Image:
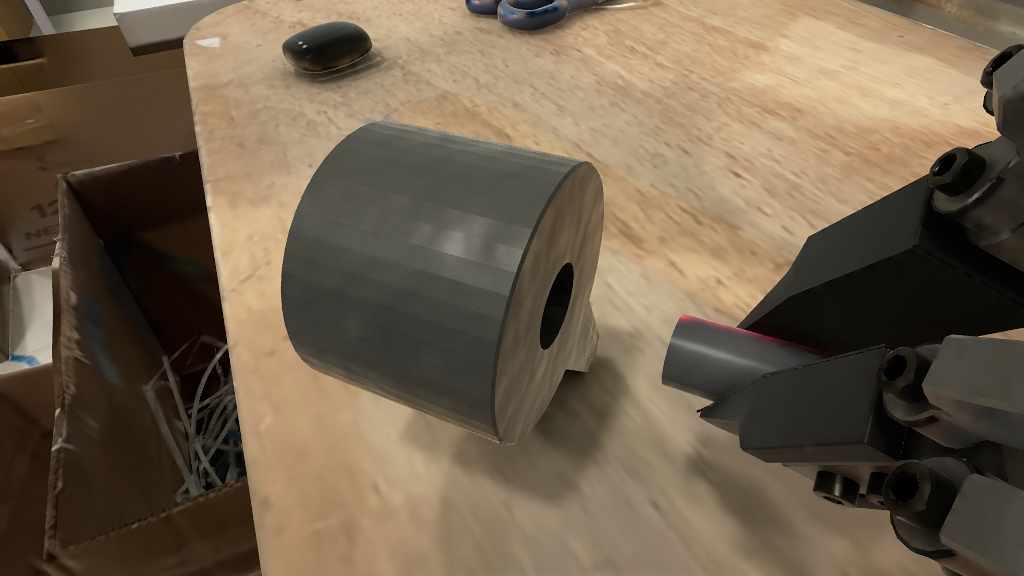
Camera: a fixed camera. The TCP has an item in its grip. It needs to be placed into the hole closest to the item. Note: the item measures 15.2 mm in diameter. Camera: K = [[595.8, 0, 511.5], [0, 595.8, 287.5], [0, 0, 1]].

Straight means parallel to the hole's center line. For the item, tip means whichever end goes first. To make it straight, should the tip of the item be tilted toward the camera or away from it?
The tip should be tilted 6° toward the camera.

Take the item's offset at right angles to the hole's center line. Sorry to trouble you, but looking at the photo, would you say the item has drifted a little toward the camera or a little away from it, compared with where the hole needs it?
toward
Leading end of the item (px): [674, 349]
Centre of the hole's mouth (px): [557, 306]
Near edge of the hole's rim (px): [545, 302]
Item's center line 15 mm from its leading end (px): [749, 372]
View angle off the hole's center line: 76 degrees
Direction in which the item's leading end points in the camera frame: [-0.87, -0.25, 0.42]
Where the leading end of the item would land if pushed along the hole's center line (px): [551, 312]
